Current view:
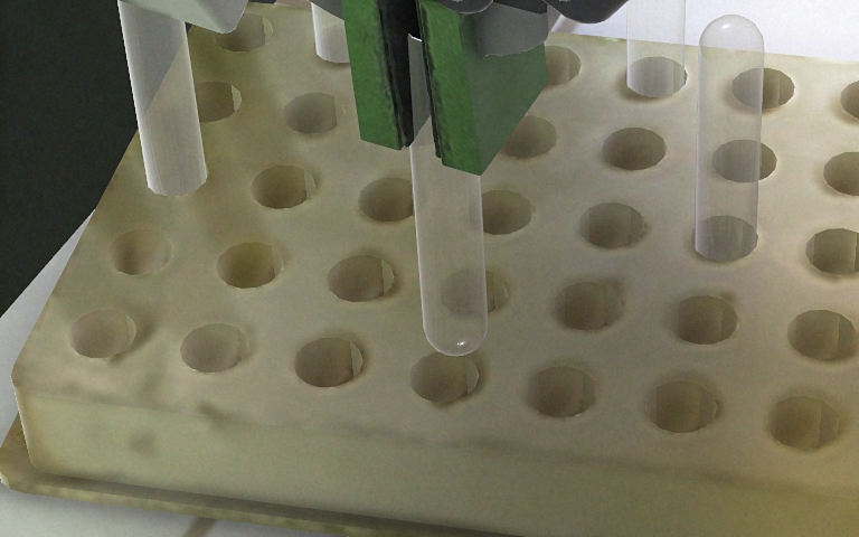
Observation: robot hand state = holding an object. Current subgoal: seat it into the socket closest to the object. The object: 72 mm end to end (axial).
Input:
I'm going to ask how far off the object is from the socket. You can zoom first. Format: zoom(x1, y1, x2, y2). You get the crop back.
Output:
zoom(330, 120, 680, 470)
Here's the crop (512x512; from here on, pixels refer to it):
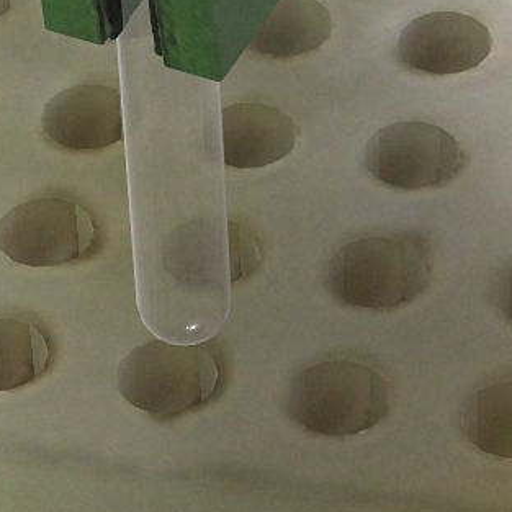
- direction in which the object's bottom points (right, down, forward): [0.05, 0.74, 0.67]

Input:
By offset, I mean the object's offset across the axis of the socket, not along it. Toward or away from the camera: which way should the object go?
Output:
Toward the camera

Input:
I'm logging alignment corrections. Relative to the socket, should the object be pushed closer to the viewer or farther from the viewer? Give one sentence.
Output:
It should be pushed closer to the viewer.
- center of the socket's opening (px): (166, 376)
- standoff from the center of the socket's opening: 3 mm
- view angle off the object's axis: 46°
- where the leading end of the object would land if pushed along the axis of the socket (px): (187, 349)

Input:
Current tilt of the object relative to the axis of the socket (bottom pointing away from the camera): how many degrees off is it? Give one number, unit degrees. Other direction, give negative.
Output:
-2

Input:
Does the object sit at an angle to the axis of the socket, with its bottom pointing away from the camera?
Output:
no
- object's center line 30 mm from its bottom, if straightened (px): (174, 151)
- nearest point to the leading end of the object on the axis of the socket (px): (165, 359)
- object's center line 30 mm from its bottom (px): (174, 146)
